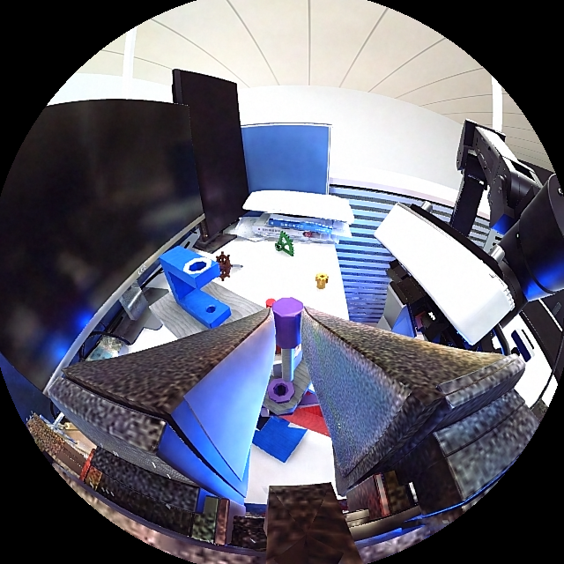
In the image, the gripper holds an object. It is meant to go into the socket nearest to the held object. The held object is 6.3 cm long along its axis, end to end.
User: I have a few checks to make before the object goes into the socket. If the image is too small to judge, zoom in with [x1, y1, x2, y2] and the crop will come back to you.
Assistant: [240, 330, 340, 430]
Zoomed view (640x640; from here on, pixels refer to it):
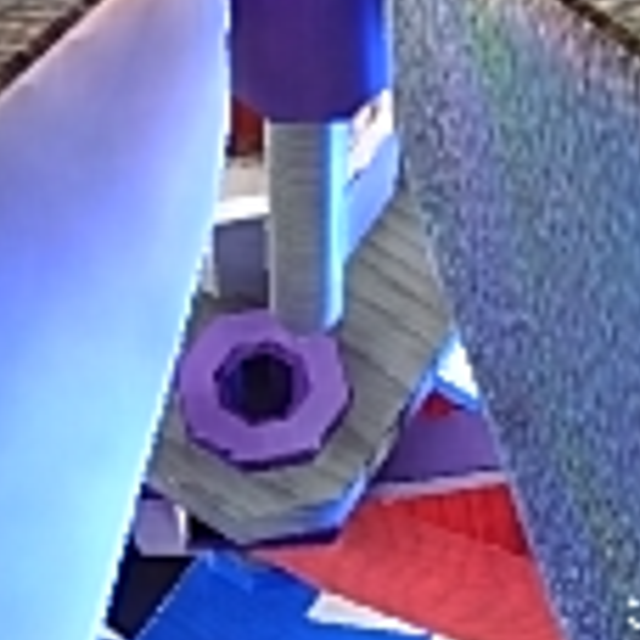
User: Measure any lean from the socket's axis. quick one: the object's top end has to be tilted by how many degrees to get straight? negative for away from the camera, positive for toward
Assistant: +5°
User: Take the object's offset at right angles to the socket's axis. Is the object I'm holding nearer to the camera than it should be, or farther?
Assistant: It's farther than it should be.
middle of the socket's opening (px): [262, 382]
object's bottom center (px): [305, 322]
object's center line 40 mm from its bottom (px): [306, 72]
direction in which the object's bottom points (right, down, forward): [0.02, 0.84, 0.54]
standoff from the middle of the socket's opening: 9.6 mm
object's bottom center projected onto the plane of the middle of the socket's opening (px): [303, 358]
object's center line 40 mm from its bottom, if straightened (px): [311, 108]
